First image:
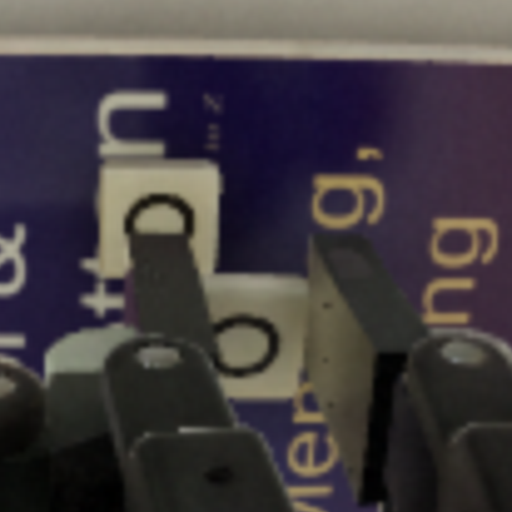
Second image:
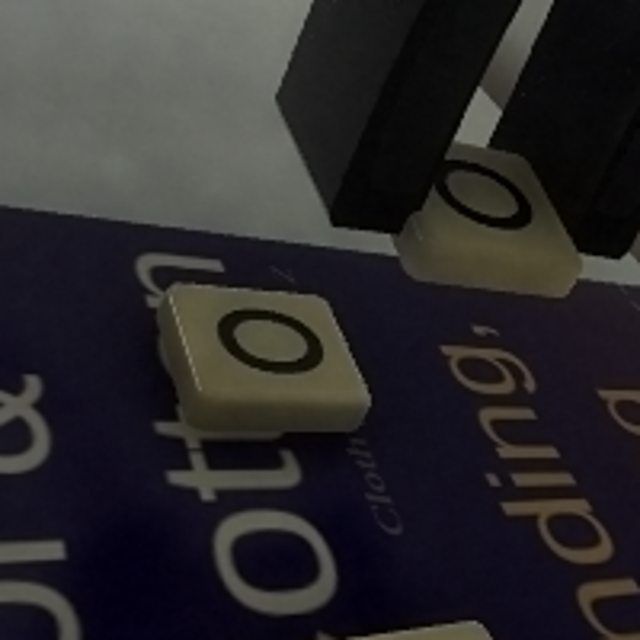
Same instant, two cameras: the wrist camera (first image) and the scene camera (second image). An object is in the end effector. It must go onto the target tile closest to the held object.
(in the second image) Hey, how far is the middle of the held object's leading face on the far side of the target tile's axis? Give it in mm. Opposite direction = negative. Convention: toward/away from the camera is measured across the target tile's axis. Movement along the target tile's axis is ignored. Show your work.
The second image: leading end at (463, 226), target tile at (271, 339)
The first image: leading end at (237, 331), target tile at (160, 224)
Let g be the gap along the axis, d the offset away from the second image's camera, and s the offset to the right in the second image
s ≈ 12.9 mm
In the second image it looks 17.3 mm out along the axis: 0.83 g + 0.56 d - 0.03 s = 17.3
In the first image it looks 18.3 mm out along the axis: 0.35 g - 0.61 d + 0.71 s = 18.3
Solving: g = 22.7 mm, d = -2.0 mm
So: -2.0
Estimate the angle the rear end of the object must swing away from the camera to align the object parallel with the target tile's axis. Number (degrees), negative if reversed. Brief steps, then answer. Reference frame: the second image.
If it were straight, the object would be seen about 65° from end-on
It's seen about 59° from end-on
Its rear end leans 65 - 59 = 6° toward the camera, so its leading end points away from the camera
So: 6
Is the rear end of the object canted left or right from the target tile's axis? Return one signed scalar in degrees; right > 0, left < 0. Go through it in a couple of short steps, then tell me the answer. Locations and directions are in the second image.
Leading end at (463, 226)
10 mm back along its center line: (508, 151)
If it were straight, that would be at (504, 145)
The difference has a component of 5.5 px right
At about 9.96 px/mm, that's 5.5 / 9.96 = 0.6 mm
Its rear end leans asin(0.6 / 10) = 3° that way, so its leading end points left
So: 3
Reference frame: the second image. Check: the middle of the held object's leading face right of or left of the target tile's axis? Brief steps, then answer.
Leading end at (463, 226), target tile at (271, 339)
Gap along the axis ≈ 22.7 mm
Pushed straight on, it lands at (376, 396)
Its miss has a component of 119.7 px right
Scale that way ≈ 9.3 px/mm
Offset = 119.7 / 9.3 = 12.9 mm
So: Right
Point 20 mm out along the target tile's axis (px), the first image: (172, 270)
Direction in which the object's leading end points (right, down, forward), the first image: [0.03, -0.46, 0.89]
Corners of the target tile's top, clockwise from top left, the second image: (164, 277), (327, 292), (379, 403), (201, 398)
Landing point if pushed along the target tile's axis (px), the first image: (216, 273)
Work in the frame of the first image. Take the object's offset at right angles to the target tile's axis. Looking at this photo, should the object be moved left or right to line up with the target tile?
It should be moved left.
